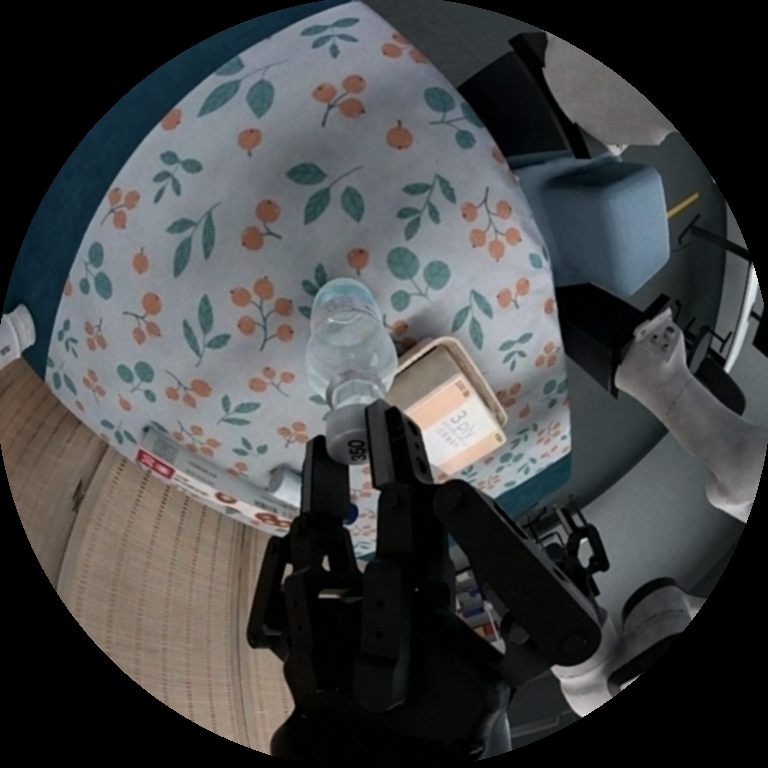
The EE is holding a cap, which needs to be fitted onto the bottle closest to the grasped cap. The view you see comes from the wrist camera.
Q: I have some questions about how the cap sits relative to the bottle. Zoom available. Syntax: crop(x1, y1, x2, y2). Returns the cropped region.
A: crop(310, 360, 420, 470)
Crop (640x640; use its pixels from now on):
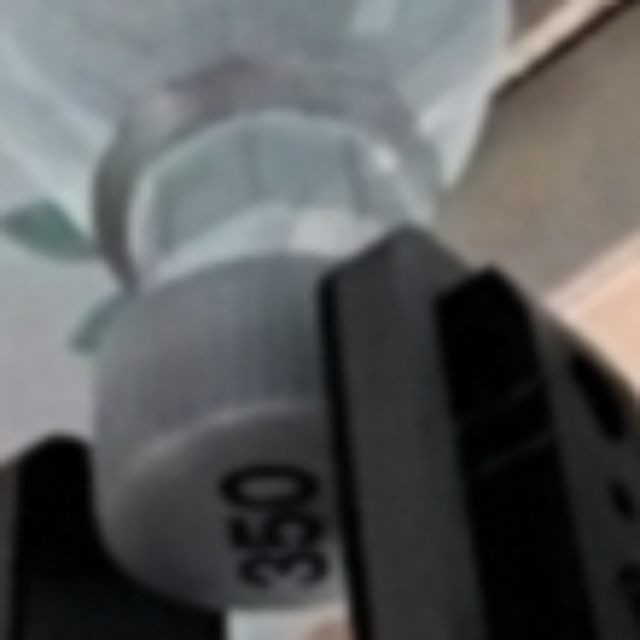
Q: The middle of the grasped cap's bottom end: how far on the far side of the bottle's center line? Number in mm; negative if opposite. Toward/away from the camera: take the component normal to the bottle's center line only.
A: 0
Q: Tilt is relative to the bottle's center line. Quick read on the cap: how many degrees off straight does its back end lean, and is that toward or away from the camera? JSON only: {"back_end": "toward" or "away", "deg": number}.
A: {"back_end": "away", "deg": 8}
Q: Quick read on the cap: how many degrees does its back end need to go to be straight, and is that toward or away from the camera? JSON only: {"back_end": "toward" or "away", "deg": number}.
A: {"back_end": "toward", "deg": 8}
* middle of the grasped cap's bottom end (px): [273, 373]
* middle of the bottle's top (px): [286, 315]
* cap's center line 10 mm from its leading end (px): [287, 475]
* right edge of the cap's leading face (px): [454, 347]
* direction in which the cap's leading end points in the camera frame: [-0.17, -0.69, 0.70]
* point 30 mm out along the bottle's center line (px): [333, 600]
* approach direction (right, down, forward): [-0.18, -0.58, 0.79]
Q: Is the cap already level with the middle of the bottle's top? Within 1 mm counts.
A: no
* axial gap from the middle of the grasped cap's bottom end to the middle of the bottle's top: 6 mm
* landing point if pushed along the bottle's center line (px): [265, 320]
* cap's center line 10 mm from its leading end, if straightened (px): [287, 464]
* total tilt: 8 degrees
